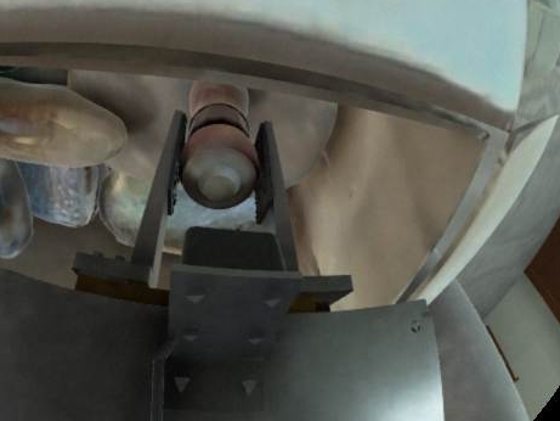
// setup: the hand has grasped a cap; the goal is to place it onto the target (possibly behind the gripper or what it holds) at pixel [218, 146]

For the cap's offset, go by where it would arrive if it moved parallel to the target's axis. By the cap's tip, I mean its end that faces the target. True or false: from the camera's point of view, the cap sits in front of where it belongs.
False
